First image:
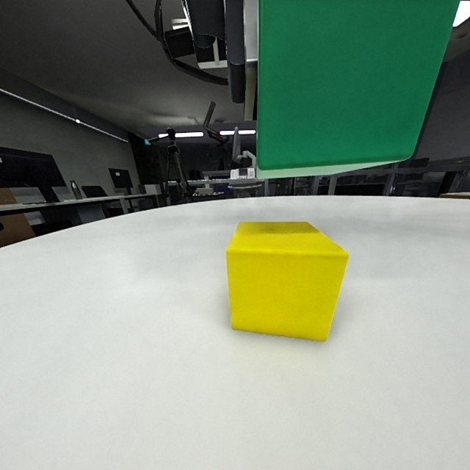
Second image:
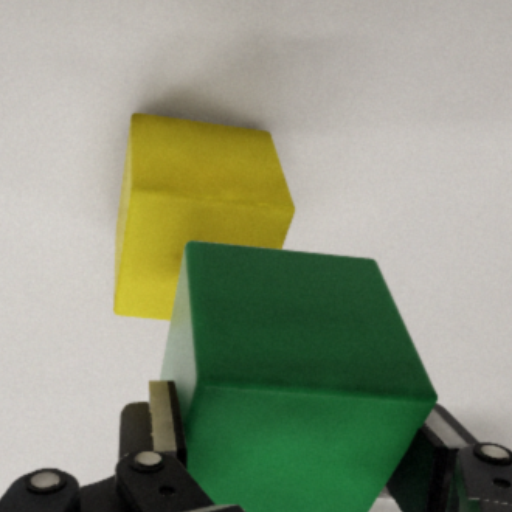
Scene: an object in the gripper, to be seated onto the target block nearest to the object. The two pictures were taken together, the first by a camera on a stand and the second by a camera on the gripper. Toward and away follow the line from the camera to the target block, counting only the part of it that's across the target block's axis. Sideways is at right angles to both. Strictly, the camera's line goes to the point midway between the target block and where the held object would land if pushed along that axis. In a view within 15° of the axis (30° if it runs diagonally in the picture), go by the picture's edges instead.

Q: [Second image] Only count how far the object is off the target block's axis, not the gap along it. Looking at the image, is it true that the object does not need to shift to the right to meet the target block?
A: Yes

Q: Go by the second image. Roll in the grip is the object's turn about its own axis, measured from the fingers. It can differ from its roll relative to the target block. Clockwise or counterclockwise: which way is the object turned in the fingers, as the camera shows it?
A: clockwise

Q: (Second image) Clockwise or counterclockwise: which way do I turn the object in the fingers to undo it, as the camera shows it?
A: counterclockwise

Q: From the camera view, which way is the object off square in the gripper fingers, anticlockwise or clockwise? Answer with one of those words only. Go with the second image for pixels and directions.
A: clockwise
